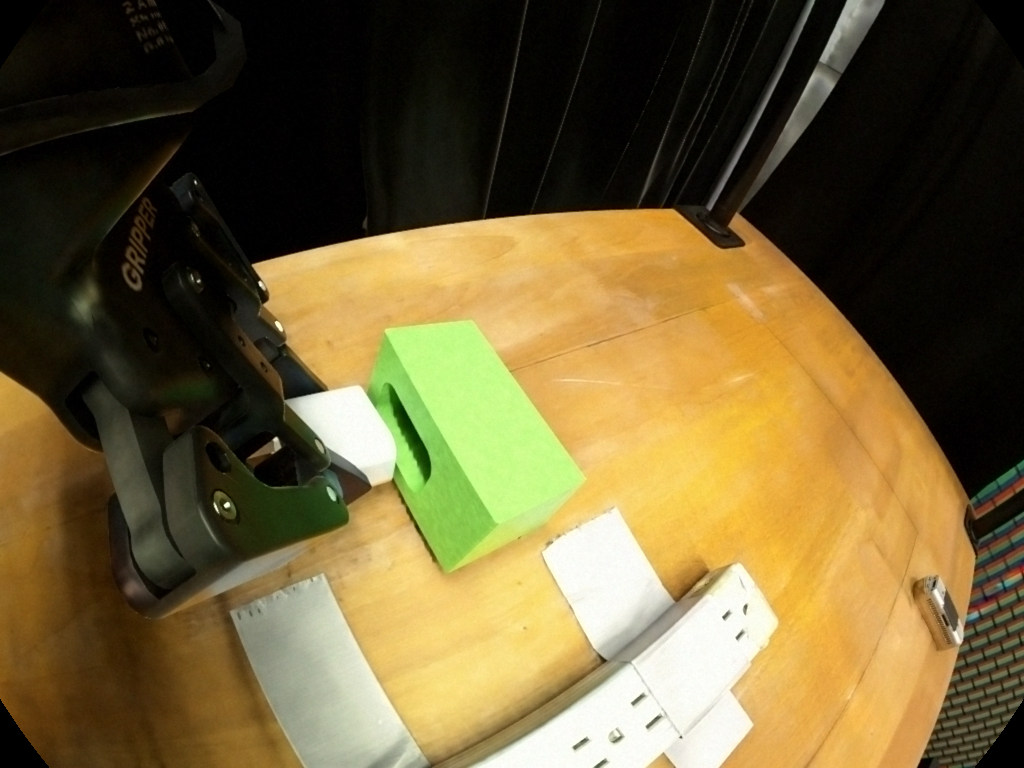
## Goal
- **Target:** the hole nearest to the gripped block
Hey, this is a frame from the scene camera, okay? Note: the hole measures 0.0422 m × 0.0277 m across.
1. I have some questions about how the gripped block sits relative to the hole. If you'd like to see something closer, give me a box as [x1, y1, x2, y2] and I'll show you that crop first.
[180, 260, 500, 580]
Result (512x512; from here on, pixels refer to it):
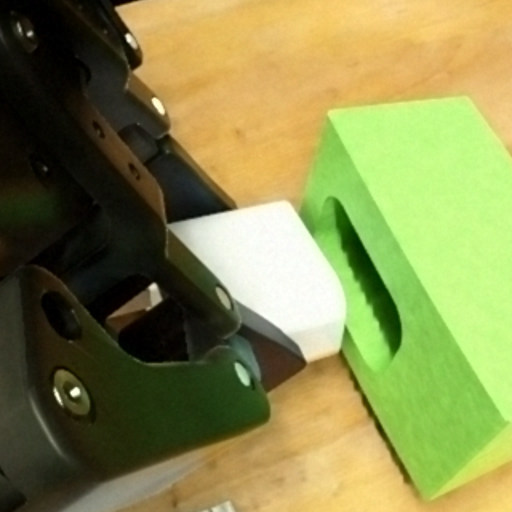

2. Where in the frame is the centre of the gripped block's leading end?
(307, 275)

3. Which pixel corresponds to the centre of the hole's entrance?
(353, 285)

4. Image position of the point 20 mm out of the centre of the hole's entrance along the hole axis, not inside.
(276, 305)

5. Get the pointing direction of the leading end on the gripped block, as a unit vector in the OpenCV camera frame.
[0.73, -0.18, 0.66]

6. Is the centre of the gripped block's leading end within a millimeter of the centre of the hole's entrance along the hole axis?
no

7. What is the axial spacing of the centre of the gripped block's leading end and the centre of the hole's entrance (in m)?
0.0033 m

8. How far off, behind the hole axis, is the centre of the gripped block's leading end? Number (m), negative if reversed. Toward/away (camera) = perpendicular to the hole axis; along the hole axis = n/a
0.0197

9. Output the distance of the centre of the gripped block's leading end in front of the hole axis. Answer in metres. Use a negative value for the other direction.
-0.0197

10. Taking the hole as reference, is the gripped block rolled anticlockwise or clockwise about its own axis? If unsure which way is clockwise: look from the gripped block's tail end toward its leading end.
anticlockwise

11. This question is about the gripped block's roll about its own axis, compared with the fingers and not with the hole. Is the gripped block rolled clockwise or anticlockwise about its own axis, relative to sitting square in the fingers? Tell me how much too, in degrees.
anticlockwise, 8°
